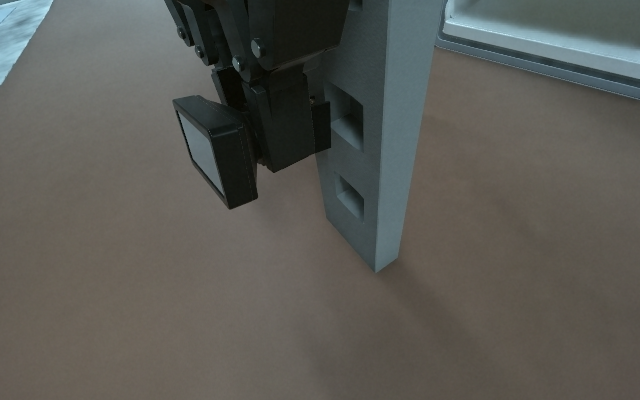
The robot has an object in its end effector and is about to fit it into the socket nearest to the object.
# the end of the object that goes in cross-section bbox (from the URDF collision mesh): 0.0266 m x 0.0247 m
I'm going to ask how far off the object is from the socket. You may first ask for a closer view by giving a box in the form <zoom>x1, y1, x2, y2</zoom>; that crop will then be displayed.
<zoom>130, 0, 420, 290</zoom>
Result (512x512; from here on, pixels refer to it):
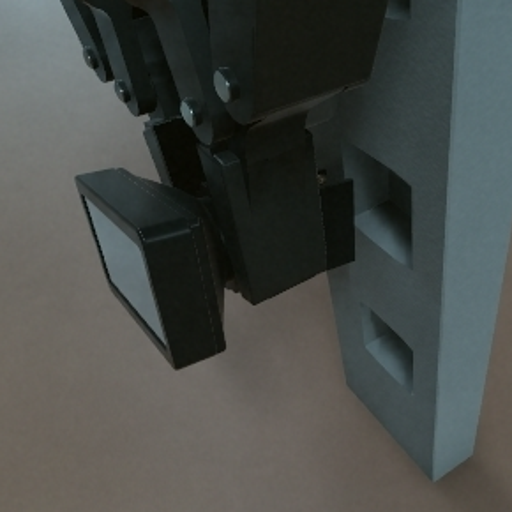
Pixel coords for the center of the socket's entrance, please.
(376, 205)
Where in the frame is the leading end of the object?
(326, 209)
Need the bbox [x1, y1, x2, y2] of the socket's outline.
[339, 135, 412, 273]
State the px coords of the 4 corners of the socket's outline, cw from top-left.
(339, 135), (411, 183), (412, 273), (350, 222)
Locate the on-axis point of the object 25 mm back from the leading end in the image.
(249, 231)
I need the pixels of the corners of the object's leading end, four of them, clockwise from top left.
(298, 158), (354, 178), (355, 261), (304, 233)
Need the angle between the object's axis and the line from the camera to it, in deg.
58
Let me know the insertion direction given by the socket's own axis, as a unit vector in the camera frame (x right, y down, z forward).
[0.83, -0.49, 0.27]
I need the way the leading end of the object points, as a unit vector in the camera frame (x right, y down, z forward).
[0.81, -0.36, 0.46]
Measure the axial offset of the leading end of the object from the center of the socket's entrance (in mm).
6
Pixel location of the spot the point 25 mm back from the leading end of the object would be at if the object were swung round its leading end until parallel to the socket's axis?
(250, 247)
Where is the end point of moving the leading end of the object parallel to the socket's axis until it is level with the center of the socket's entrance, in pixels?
(343, 200)
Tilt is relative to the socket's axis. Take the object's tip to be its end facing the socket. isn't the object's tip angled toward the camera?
no
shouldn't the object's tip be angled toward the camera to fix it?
yes
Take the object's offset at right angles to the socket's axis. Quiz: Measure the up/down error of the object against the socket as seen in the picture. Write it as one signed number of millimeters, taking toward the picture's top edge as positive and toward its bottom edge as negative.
+5 mm
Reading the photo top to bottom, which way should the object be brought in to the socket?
Toward the bottom
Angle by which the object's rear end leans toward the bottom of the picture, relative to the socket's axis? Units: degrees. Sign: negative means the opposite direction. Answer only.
-9
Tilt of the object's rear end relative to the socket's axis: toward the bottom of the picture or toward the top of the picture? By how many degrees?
9° up
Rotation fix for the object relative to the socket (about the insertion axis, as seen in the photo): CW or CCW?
CW
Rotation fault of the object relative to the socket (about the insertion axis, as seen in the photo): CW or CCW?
CCW
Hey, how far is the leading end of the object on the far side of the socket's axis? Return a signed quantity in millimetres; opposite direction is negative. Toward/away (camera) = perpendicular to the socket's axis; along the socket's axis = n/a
18
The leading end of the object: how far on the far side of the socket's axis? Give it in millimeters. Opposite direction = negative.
18
